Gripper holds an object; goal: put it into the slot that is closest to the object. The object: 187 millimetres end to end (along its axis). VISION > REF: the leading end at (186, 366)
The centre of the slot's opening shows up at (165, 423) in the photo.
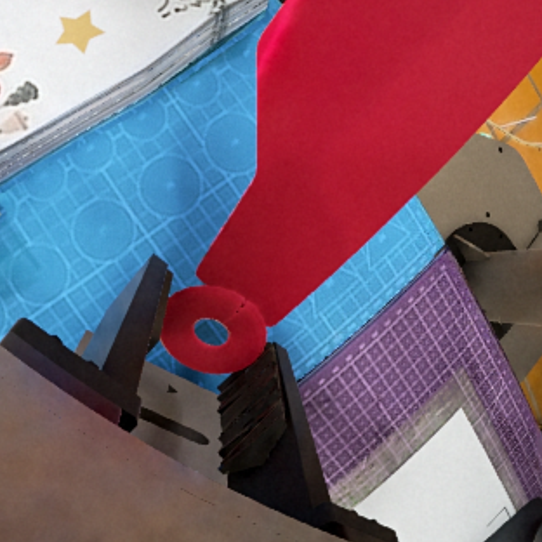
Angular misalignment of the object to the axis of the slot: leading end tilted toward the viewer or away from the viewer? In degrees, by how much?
Away, 5°
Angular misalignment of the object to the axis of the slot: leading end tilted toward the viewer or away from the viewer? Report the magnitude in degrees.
Away, 5°
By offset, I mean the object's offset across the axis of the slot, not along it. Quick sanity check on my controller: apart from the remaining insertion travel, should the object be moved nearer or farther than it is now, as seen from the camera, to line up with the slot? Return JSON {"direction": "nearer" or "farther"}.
{"direction": "farther"}
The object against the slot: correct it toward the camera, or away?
away
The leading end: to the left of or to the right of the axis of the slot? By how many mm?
Left, 6.5 mm
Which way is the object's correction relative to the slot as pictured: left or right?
Right
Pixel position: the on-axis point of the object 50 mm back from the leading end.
(260, 265)
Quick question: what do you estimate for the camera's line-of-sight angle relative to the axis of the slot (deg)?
49°
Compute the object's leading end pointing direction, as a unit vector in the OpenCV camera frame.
[-0.50, 0.80, 0.33]
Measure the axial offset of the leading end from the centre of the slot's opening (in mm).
31.8 mm
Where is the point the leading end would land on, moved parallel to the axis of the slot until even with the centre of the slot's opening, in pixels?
(149, 418)
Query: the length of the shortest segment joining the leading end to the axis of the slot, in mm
7.5 mm
